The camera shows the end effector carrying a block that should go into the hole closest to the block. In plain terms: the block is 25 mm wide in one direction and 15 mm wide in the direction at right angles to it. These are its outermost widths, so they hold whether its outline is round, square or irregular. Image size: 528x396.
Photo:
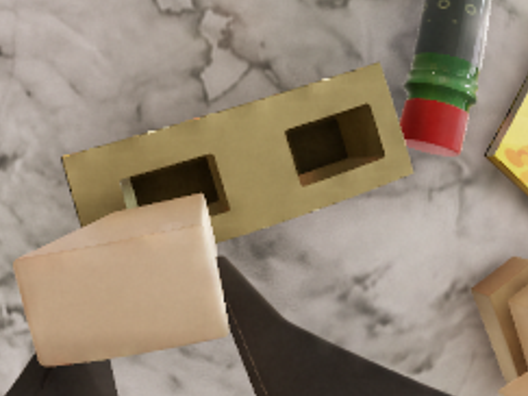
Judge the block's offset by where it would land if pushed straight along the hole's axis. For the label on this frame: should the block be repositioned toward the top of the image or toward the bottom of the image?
Top
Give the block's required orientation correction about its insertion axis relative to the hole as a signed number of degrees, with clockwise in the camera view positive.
-3°
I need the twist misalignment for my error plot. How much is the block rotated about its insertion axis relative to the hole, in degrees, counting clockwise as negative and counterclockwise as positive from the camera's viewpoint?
-3°
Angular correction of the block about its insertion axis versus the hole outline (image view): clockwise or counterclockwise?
counterclockwise
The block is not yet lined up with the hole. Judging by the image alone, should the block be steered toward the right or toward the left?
Toward the right
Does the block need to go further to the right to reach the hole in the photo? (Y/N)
Y
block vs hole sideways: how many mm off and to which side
3 mm, left
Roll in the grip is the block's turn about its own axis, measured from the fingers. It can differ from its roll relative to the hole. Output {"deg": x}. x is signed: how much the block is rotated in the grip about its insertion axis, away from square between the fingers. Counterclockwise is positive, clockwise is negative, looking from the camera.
{"deg": -6}
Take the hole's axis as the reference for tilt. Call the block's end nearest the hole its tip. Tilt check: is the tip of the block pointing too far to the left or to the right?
right
